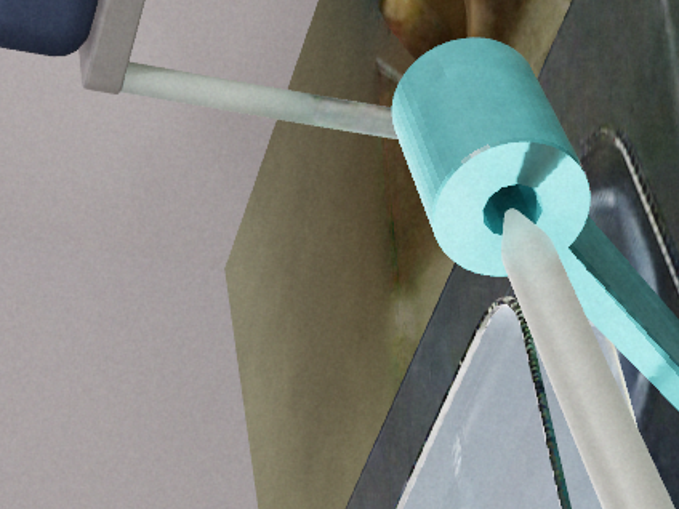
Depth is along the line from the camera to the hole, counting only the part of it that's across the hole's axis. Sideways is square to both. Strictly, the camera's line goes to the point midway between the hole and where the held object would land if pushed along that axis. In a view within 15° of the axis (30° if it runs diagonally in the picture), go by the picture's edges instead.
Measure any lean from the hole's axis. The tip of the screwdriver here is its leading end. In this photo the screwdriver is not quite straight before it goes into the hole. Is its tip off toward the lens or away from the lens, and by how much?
Away from the lens, 5°
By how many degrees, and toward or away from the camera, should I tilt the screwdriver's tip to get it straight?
5 degrees, toward the camera.
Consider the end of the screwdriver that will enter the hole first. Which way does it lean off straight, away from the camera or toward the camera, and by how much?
Away from the camera, 5°
